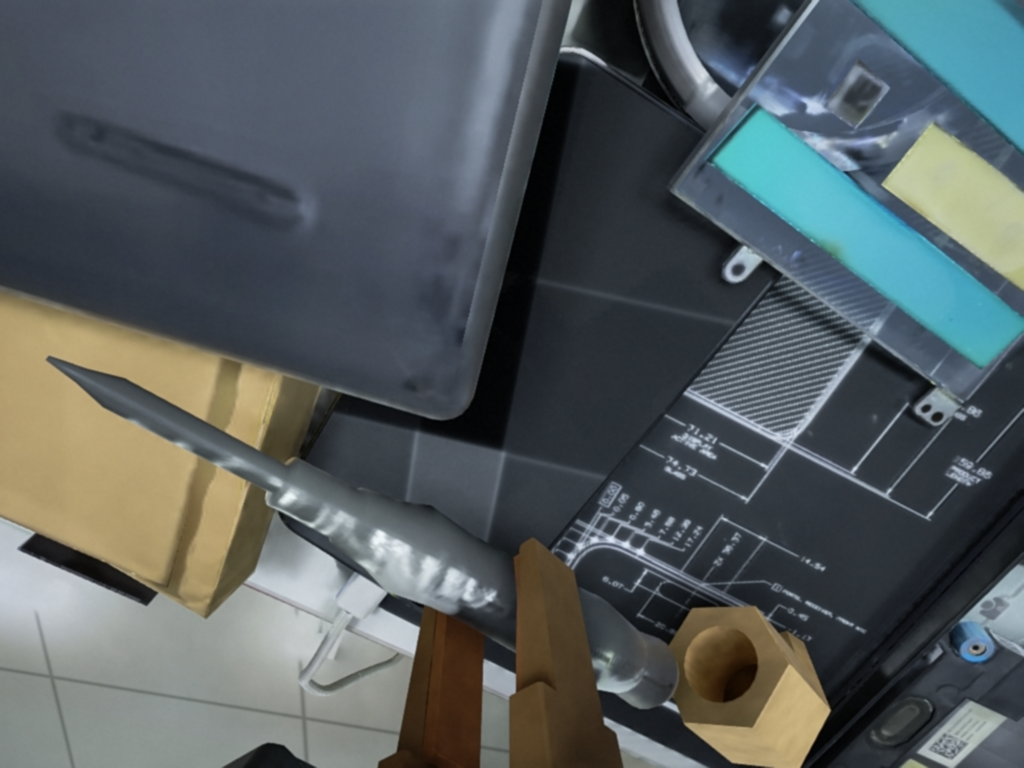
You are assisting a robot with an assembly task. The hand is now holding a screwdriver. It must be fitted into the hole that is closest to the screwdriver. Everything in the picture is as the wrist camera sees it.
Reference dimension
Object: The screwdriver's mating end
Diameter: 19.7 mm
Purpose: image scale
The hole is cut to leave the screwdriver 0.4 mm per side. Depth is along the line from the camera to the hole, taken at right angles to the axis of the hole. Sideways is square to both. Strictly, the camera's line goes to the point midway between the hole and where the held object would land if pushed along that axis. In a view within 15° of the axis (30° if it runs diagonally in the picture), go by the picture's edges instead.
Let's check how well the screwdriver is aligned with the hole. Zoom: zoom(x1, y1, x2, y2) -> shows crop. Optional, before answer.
zoom(500, 478, 790, 768)
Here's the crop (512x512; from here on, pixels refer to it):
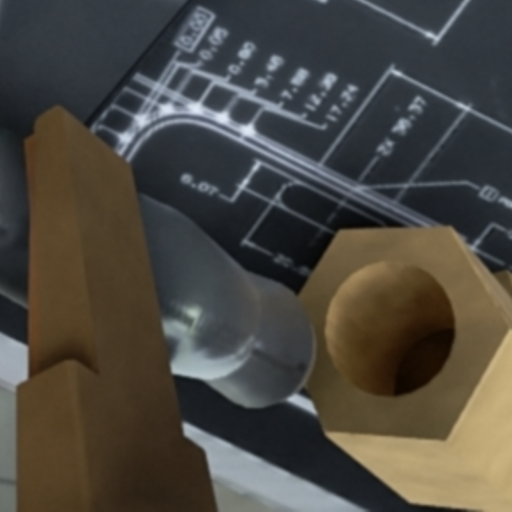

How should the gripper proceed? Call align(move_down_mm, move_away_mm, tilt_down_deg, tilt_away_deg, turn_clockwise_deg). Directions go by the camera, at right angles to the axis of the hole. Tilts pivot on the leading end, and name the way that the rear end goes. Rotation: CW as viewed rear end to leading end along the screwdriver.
align(-14.5, -9.4, -8, 0, 0)
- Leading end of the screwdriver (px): (272, 349)
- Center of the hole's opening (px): (388, 326)
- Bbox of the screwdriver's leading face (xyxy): [227, 294, 319, 407]
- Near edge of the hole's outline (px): (440, 370)
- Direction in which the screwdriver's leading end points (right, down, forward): [0.66, 0.52, 0.54]
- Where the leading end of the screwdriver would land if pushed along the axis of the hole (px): (287, 361)
